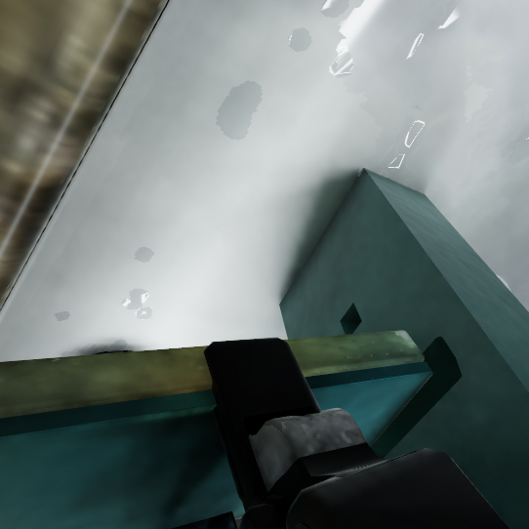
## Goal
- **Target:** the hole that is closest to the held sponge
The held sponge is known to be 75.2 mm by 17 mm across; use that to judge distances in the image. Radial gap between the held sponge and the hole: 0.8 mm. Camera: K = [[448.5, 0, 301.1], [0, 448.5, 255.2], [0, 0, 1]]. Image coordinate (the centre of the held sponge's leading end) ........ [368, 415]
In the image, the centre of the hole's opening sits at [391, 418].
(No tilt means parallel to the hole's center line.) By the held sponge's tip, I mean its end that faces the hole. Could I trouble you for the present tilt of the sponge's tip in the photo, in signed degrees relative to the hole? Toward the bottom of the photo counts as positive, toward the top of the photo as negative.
-15°
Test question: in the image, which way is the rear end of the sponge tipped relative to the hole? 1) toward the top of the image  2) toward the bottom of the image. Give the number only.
2
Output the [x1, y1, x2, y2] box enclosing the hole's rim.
[335, 333, 465, 495]
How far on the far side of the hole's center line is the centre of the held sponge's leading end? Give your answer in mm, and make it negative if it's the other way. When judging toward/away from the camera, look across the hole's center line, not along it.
-7
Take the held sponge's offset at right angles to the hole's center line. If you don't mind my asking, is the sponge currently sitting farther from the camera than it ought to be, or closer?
closer
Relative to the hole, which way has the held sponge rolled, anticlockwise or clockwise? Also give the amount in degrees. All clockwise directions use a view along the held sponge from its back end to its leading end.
clockwise, 2°
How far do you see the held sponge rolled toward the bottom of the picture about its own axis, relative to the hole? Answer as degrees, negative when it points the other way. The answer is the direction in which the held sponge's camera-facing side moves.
2
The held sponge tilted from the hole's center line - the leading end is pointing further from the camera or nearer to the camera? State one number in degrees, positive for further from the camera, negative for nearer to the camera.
3
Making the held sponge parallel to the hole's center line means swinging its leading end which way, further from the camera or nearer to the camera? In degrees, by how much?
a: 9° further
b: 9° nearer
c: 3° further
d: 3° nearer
d
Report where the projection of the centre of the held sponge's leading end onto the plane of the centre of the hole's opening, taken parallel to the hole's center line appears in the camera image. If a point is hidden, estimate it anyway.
[403, 421]
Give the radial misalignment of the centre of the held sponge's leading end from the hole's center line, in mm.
7 mm
